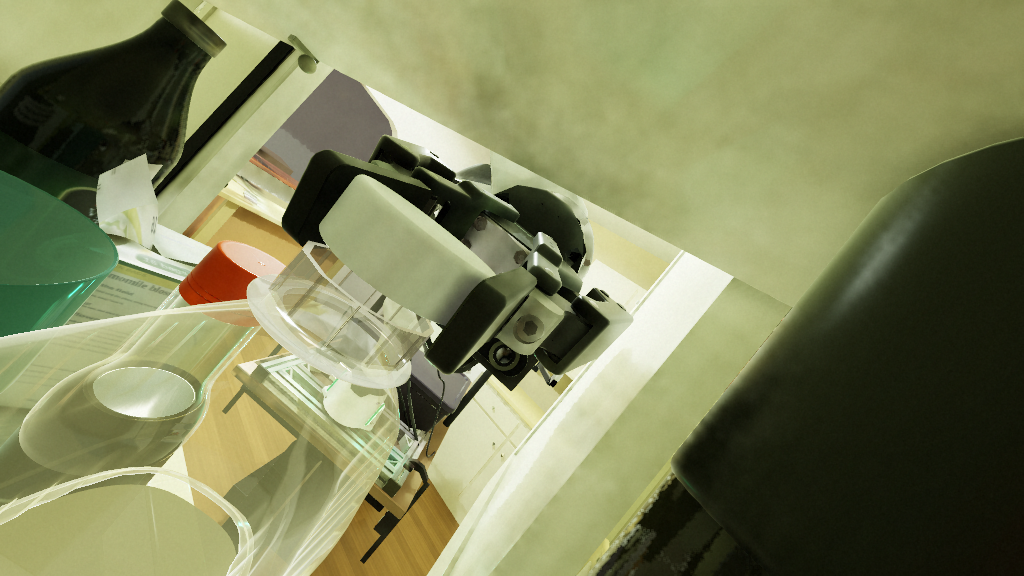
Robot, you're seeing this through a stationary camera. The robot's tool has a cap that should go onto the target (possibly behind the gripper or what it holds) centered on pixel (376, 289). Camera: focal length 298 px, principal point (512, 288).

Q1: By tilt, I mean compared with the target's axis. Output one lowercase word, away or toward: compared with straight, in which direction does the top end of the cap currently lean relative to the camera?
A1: toward
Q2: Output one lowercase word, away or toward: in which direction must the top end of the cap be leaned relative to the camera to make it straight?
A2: away
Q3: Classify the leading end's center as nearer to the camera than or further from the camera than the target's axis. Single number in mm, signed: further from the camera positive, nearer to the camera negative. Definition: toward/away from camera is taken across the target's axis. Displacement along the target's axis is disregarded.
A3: +1.1
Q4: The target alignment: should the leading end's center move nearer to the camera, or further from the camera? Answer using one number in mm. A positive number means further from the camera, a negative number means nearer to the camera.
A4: -1.1
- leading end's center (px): (403, 274)
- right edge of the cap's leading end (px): (468, 319)
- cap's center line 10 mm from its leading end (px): (428, 242)
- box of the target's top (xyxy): [303, 241, 433, 336]
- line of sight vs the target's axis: 76 degrees
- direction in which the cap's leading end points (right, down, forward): [-0.63, 0.77, 0.08]
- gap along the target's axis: 6.6 mm
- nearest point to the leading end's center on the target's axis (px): (394, 268)
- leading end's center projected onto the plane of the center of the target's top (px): (385, 294)
